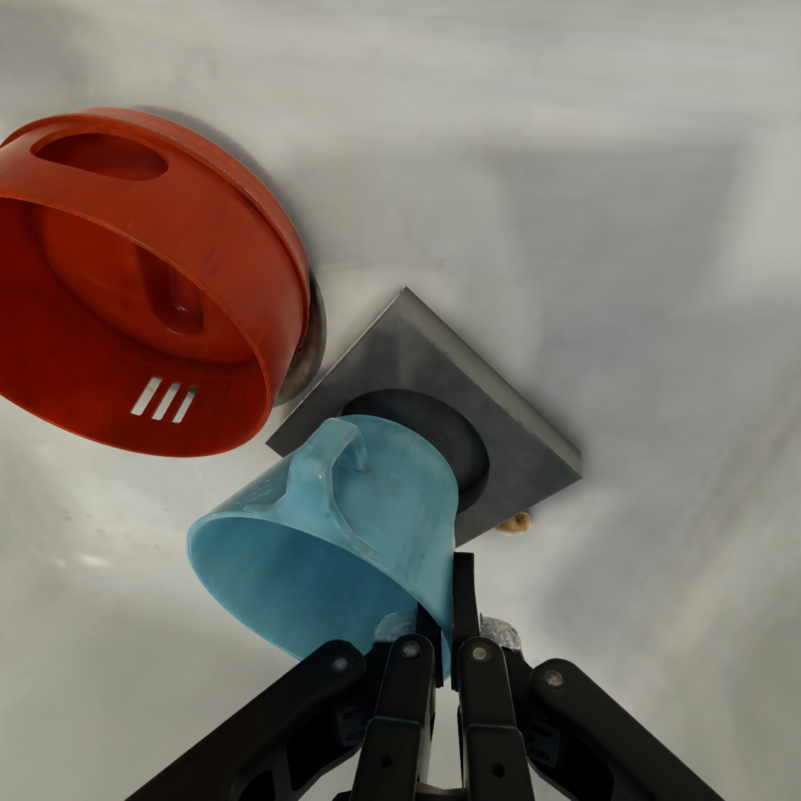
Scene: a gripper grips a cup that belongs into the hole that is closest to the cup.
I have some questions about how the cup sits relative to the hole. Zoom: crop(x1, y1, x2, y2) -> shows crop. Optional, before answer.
crop(160, 220, 580, 640)
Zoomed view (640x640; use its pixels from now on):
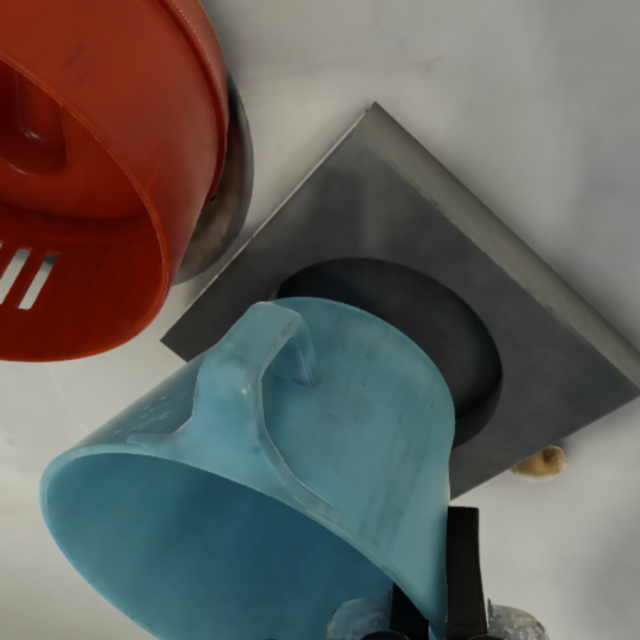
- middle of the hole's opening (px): (375, 366)
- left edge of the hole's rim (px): (260, 316)
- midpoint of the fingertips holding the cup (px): (440, 537)
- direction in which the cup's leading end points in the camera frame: [0.33, -0.60, 0.73]
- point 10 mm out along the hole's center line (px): (366, 388)
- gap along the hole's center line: 9.1 mm
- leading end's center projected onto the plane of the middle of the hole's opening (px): (349, 365)
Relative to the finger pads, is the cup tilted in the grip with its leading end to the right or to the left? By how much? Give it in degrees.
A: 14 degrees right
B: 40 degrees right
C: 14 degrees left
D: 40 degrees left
A
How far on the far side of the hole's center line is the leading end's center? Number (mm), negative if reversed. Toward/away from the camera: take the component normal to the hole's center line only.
3.7
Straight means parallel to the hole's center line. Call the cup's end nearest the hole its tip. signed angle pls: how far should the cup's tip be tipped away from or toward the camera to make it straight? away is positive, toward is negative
+8°
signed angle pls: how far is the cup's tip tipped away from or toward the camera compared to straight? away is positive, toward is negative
-8°
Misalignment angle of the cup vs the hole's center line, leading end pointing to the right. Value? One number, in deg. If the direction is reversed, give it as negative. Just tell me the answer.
2
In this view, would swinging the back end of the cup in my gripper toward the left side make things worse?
Yes
